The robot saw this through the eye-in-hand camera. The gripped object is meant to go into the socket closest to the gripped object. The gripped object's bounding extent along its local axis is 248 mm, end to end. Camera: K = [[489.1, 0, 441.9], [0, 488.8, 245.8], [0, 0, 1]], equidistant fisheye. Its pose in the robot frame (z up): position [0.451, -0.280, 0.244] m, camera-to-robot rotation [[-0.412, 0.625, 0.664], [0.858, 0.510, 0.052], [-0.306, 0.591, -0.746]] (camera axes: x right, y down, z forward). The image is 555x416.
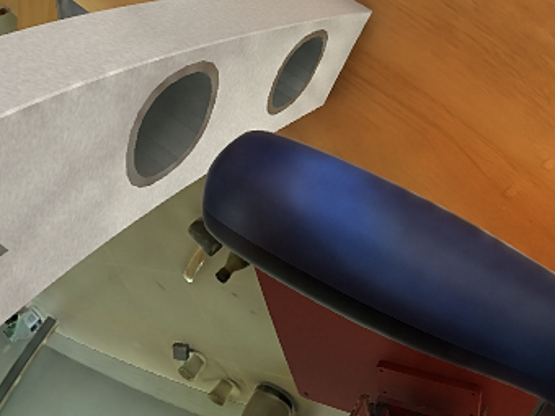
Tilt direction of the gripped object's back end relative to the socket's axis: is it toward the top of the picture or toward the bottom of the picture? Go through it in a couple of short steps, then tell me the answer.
Leading end at [217, 172]
50 mm back along its center line: [403, 267]
If it were straight, that would be at [390, 290]
The difference has a component of 26.4 px toward the top of the picture
At about 4.35 px/mm, that's 26.4 / 4.35 = 6.1 mm
Its back end leans asin(6.1 / 50) = 7° that way, so its leading end points toward the bottom of the picture
Answer: up

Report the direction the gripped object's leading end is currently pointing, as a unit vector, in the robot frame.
[0.01, -1.00, 0.09]

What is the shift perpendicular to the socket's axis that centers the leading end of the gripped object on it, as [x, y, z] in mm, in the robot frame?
[11.2, -0.7, -14.8]

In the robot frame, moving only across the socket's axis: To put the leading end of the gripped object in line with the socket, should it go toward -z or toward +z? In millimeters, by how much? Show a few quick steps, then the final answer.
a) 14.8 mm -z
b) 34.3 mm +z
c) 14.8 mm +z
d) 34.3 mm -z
Move toward the bottom of the picture ≈ -3.5 mm, along [0.67, -0.04, 0.74]
Move away from the viewer ≈ 18.2 mm, along [0.74, -0.05, -0.67]
z: -3.5 × 0.74 + 18.2 × -0.67 = -14.8 mm
Answer: a

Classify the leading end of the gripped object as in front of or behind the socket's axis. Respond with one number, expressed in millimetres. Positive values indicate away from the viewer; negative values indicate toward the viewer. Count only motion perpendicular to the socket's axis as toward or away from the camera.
-18.2

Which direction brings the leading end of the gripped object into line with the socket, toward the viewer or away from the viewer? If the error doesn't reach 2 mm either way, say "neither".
away

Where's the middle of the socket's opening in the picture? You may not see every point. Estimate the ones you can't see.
[174, 125]

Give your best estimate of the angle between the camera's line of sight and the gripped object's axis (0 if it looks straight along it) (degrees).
69 degrees

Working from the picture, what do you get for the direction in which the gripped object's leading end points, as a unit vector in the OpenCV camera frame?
[-0.89, -0.44, -0.11]

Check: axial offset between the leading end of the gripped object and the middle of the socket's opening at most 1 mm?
no

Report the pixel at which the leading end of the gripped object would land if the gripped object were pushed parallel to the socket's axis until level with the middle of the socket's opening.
[140, 117]
